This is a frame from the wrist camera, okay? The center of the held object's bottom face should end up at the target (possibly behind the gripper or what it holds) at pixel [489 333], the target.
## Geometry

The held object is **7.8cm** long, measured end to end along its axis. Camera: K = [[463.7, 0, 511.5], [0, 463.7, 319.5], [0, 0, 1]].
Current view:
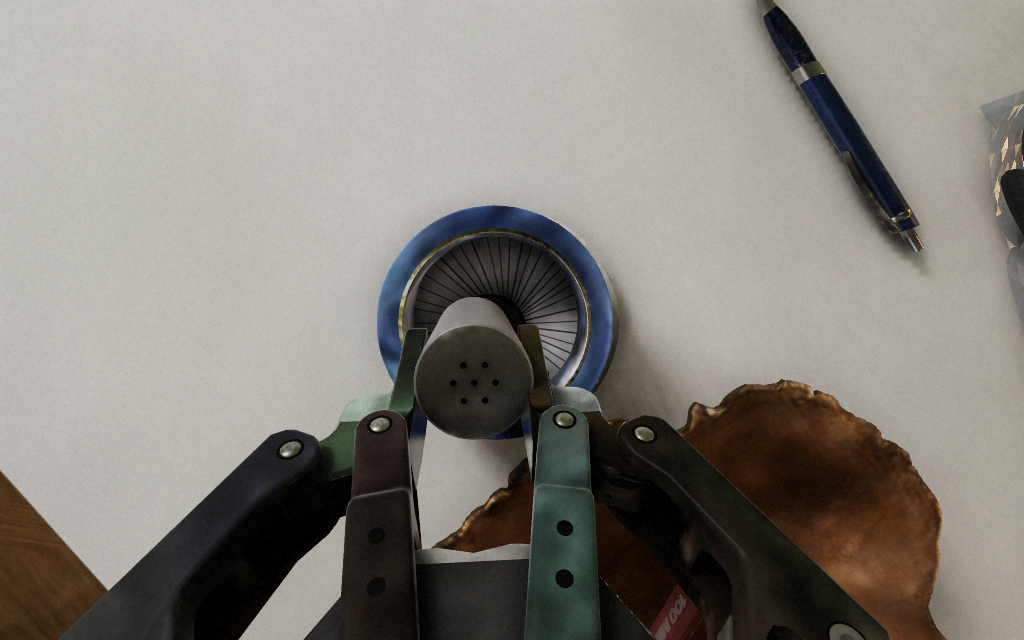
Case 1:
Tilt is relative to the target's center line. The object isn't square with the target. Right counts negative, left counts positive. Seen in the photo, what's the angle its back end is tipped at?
-3°

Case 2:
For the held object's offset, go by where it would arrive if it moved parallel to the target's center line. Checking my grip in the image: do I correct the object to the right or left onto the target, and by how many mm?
Right, 7 mm

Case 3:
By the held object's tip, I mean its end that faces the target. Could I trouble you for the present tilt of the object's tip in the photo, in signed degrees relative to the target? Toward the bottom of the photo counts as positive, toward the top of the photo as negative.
-2°

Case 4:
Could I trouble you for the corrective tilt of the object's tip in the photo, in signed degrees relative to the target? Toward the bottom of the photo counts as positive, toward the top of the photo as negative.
+2°

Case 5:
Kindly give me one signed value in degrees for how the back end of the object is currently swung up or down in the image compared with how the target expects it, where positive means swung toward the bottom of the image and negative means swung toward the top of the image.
+2°
